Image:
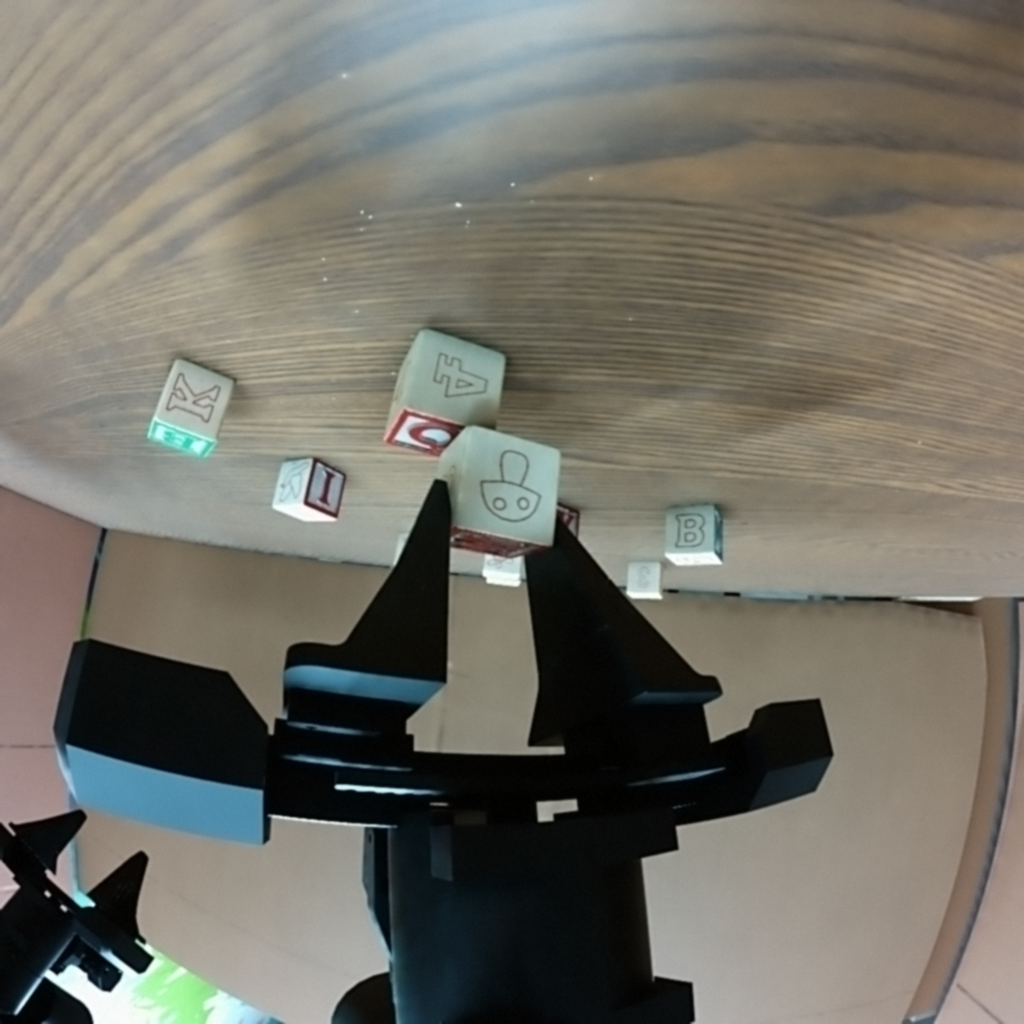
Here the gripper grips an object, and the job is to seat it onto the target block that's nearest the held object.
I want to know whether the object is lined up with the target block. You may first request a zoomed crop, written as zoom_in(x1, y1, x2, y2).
zoom_in(320, 210, 780, 670)
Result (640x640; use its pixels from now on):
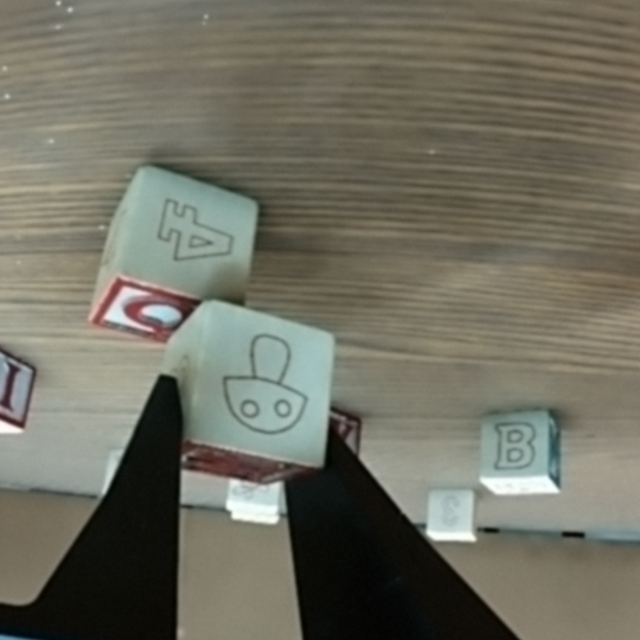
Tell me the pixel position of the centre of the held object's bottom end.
(247, 336)
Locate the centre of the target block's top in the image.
(161, 318)
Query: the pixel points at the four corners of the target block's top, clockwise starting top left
(114, 276), (246, 313), (199, 353), (86, 324)
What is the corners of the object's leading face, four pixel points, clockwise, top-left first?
(207, 295), (338, 332), (280, 368), (166, 340)
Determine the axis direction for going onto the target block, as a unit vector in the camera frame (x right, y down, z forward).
[0.11, -0.95, 0.28]
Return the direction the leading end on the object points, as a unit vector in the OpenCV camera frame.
[0.11, -0.96, 0.26]
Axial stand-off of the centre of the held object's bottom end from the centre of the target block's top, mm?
3.1 mm
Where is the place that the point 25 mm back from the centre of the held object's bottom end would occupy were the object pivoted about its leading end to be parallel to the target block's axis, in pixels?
(234, 443)
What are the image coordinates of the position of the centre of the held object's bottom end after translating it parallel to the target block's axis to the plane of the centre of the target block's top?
(249, 323)
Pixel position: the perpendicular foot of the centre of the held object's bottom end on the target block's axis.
(159, 330)
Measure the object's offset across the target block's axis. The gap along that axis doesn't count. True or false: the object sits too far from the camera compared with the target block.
False
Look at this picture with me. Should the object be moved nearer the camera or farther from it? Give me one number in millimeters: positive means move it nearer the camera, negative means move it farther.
-4.7 mm
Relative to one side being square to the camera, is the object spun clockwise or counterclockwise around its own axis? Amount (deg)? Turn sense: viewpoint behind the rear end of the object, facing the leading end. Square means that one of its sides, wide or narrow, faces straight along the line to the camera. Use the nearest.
Clockwise, 19.5 degrees
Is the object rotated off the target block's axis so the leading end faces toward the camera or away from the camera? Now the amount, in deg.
Toward, 1.1 degrees
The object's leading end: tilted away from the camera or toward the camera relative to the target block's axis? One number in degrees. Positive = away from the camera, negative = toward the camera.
-1.1
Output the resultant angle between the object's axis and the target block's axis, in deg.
1.1 degrees
